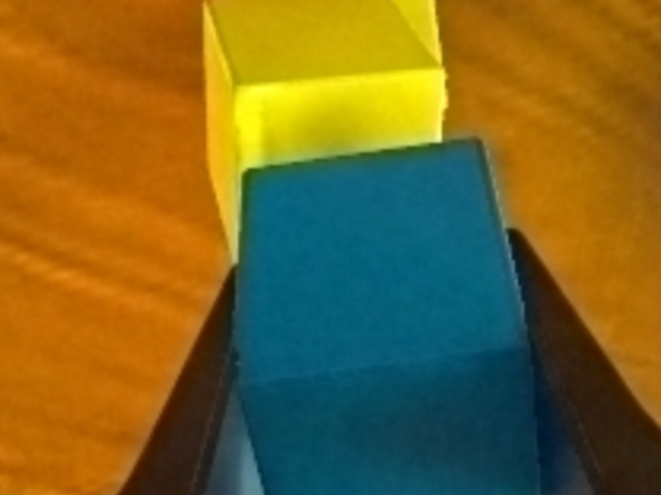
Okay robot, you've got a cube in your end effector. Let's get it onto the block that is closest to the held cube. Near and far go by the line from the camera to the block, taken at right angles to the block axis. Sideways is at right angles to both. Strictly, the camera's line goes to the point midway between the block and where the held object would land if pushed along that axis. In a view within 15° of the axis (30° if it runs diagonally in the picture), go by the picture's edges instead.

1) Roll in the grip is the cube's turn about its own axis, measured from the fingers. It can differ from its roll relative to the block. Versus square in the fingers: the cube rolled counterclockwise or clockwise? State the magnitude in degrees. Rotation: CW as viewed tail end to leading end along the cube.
counterclockwise, 1.2°
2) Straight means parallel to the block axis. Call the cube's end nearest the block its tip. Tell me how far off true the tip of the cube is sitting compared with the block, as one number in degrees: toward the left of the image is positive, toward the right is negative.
-15.2°
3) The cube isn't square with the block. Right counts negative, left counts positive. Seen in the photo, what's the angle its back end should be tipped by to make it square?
-15.2°
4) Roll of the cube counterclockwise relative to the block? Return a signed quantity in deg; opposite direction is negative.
10.3
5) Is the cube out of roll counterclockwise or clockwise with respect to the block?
counterclockwise
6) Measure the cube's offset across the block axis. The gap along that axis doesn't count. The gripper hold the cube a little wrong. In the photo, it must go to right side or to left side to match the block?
Left side
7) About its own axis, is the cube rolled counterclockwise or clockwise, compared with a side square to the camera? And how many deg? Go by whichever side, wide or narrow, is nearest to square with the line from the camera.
counterclockwise, 3.0°
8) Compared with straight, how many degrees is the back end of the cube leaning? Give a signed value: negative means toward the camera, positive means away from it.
+5.2°
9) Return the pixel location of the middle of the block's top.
[342, 177]
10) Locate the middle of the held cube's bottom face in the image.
[376, 236]
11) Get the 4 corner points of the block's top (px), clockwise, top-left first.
[232, 89], [448, 63], [437, 254], [238, 288]
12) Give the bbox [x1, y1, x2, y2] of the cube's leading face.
[240, 131, 498, 328]
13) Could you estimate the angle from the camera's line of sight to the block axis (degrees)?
37.0°
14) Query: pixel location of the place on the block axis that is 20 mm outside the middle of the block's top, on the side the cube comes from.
[386, 270]
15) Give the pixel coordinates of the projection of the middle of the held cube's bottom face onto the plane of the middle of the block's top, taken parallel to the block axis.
[347, 175]
